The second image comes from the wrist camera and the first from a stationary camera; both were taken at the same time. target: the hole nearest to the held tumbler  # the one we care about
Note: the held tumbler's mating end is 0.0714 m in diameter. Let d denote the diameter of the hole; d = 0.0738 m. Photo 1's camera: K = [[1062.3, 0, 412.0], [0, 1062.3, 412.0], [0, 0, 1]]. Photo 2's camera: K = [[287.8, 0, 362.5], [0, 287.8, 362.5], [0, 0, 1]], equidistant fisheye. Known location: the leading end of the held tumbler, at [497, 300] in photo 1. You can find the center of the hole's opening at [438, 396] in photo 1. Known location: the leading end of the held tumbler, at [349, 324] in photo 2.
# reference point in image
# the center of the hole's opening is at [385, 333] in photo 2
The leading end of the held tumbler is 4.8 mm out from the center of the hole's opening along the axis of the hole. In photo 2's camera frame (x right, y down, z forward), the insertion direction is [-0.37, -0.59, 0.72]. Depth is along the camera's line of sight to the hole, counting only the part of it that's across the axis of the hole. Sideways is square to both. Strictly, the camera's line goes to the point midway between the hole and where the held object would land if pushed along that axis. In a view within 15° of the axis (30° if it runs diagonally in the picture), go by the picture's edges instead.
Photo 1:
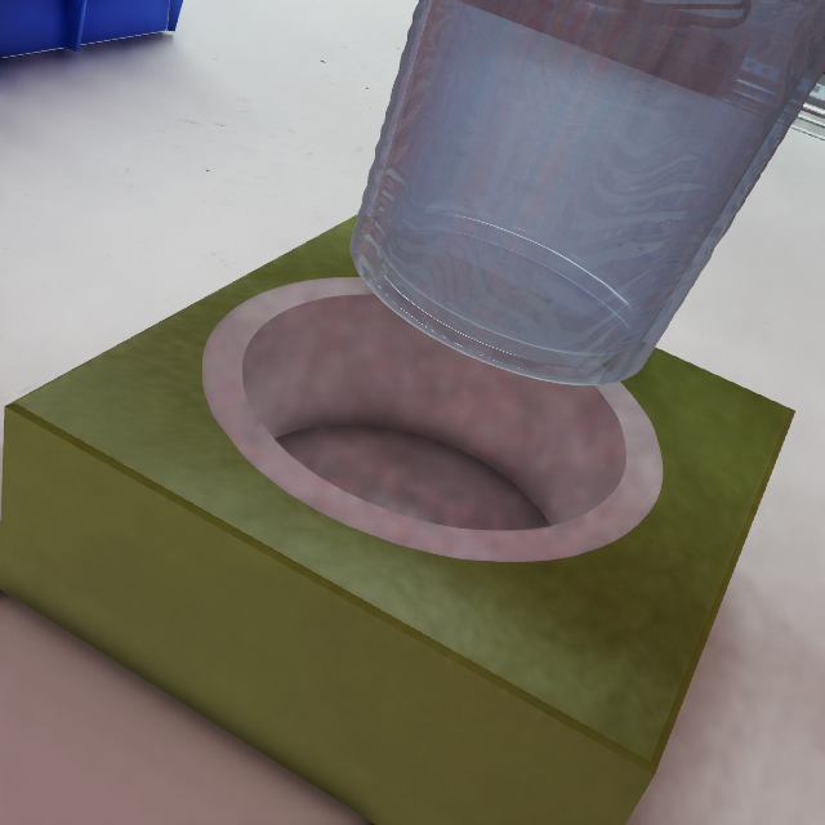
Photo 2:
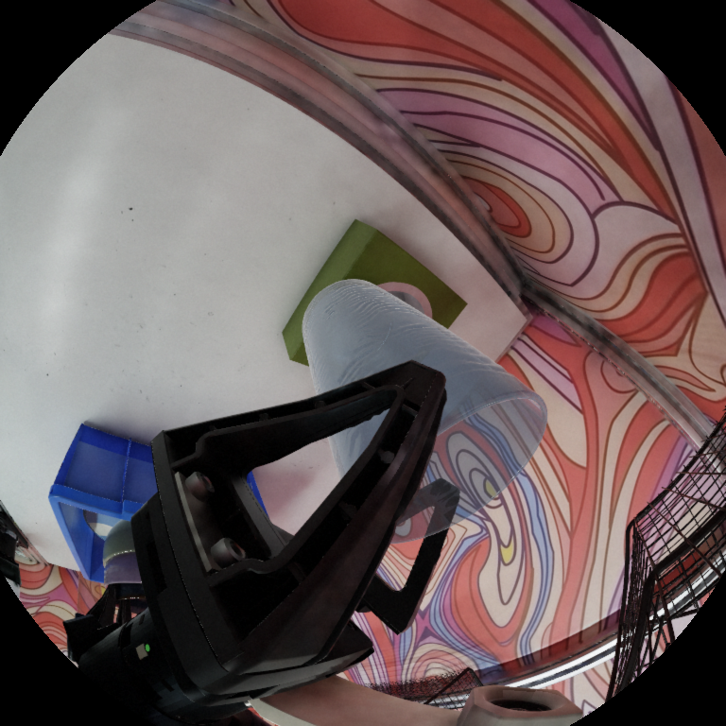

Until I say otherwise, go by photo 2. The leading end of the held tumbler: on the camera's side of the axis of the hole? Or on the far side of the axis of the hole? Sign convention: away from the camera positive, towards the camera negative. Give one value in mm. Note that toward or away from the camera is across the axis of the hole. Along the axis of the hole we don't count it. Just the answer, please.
-32

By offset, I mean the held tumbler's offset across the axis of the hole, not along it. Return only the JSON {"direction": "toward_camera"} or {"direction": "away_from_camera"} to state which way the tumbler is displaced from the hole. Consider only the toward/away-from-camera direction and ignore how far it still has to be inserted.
{"direction": "toward_camera"}

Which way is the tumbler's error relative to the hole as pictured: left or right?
Left

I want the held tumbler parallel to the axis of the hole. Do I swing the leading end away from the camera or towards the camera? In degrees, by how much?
Towards, 6.7°

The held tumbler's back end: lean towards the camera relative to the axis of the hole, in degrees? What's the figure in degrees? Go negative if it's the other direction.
6.7
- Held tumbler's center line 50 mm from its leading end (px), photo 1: [595, 75]
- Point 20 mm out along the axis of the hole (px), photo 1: [466, 305]
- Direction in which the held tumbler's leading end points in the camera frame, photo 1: [-0.33, 0.81, 0.48]
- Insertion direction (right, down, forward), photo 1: [-0.24, 0.80, 0.55]
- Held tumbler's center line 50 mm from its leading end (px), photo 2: [374, 359]
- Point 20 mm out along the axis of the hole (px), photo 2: [396, 347]
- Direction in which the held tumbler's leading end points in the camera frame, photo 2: [-0.33, -0.51, 0.80]
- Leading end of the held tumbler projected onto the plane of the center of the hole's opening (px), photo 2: [346, 321]
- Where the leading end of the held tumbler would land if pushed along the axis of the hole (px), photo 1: [491, 319]
